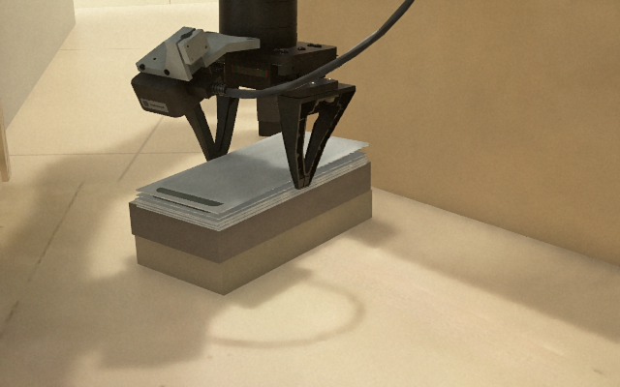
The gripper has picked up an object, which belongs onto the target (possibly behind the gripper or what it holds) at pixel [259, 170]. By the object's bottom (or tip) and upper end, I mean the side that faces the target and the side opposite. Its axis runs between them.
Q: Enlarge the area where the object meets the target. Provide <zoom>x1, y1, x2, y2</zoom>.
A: <zoom>120, 0, 490, 370</zoom>
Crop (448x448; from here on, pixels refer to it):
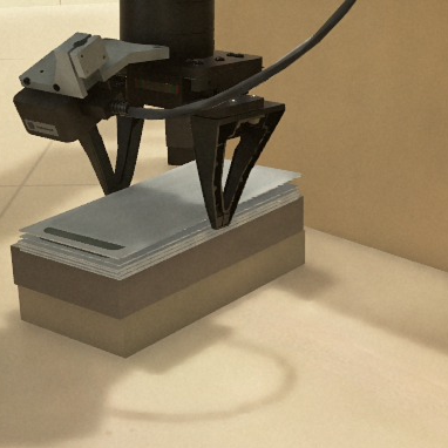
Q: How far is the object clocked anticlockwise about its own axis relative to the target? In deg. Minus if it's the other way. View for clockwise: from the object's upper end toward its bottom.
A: 0
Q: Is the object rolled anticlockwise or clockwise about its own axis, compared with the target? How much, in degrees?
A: 0°
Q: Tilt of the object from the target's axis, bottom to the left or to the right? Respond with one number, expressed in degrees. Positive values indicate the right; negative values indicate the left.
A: 1
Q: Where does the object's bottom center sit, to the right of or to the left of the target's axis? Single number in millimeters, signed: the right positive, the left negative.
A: 0
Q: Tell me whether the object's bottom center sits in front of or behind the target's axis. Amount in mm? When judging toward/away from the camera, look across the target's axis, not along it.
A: Can't tell exactly from this view: somewhere between 12 mm in front and 2 mm in front. I'd look again from closer, or from another side.
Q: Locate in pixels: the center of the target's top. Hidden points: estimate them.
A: [168, 206]
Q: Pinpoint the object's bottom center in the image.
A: [168, 202]
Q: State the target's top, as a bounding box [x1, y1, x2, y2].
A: [22, 165, 299, 261]
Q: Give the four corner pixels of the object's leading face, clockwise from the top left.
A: [18, 231], [206, 157], [301, 176], [119, 259]
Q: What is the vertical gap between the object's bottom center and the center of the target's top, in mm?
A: 5
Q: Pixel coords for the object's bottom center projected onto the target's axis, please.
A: [168, 199]
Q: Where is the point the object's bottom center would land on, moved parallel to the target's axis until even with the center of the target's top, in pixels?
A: [168, 209]
